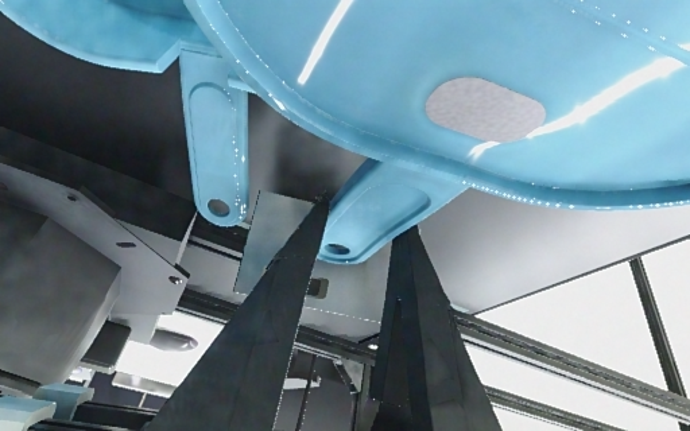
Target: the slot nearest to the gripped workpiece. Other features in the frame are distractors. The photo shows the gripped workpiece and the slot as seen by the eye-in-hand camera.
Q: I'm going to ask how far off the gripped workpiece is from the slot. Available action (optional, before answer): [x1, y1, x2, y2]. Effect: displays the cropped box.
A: [180, 140, 430, 390]
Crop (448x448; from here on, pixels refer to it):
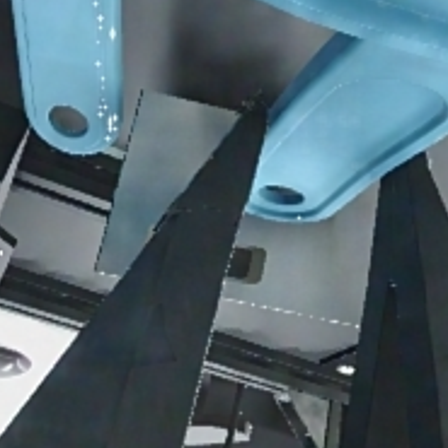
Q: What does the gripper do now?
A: Swing the gripped workpiece's back end 12 degrees left and 12 degrees down in the image, pivoting on its leading end. Shift the gripped workpiece 13.8 mm left and 12.2 mm down in the image. Then guide it straight in.
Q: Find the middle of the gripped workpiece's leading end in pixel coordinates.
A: (263, 205)
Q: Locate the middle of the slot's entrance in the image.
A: (205, 255)
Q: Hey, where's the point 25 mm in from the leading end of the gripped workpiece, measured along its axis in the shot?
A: (299, 173)
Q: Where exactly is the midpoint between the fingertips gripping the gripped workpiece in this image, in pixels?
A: (337, 122)
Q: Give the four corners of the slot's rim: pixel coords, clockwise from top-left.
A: (150, 223), (268, 248), (259, 287), (140, 262)
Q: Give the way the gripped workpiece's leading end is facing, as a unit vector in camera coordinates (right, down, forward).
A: [-0.35, 0.37, 0.86]
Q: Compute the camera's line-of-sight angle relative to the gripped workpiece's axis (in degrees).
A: 24
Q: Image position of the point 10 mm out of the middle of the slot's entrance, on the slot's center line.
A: (206, 255)
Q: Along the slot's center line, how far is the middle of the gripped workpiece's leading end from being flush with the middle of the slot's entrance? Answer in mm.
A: Unclear from nearly end-on: roughly 0 to 11 mm. A side view would help.
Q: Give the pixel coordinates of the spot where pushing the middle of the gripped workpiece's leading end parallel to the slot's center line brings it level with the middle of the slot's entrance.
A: (262, 206)
